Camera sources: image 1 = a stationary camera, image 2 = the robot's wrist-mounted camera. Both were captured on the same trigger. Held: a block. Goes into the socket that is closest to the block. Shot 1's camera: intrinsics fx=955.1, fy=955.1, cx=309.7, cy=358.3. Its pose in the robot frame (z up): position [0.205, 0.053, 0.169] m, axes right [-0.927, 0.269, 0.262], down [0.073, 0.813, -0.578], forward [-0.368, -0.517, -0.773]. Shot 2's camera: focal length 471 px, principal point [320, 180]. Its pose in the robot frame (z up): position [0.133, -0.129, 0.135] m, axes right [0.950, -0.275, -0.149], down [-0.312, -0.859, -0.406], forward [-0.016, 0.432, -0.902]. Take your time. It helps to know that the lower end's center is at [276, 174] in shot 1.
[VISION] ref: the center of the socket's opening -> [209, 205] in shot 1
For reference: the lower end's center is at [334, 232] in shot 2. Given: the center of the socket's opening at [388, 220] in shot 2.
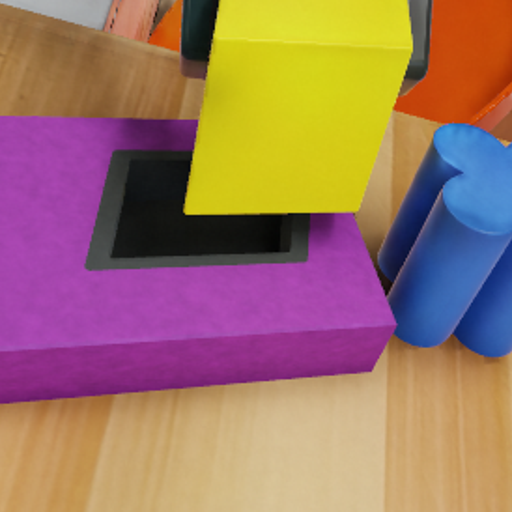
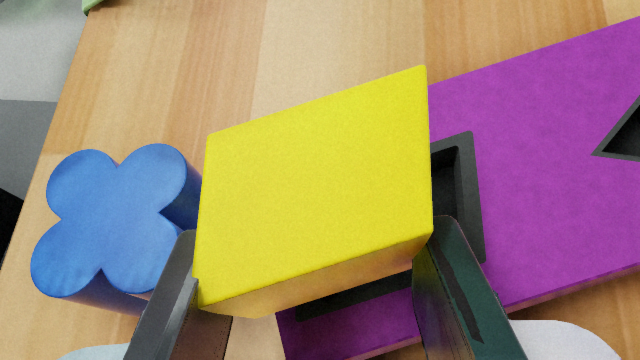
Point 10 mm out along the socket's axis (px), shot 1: [217, 172]
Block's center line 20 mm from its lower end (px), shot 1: [295, 96]
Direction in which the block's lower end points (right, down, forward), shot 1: [-0.23, 0.67, 0.71]
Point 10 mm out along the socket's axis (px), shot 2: [388, 207]
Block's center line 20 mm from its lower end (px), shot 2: [325, 212]
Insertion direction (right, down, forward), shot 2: [0.15, 0.41, 0.90]
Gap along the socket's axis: 0.84 cm
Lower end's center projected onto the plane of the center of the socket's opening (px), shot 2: [338, 242]
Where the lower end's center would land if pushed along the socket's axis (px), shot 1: [267, 200]
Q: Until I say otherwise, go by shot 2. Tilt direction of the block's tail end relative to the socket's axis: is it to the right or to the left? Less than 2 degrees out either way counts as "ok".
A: ok
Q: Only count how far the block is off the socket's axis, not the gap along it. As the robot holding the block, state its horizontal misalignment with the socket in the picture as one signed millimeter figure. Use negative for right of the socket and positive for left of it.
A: +13.8 mm
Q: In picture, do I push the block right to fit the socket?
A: Yes
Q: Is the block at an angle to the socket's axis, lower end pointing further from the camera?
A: Yes
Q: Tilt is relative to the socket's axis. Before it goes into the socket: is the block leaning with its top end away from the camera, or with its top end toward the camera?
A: toward
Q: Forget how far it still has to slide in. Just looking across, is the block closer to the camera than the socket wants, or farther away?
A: closer
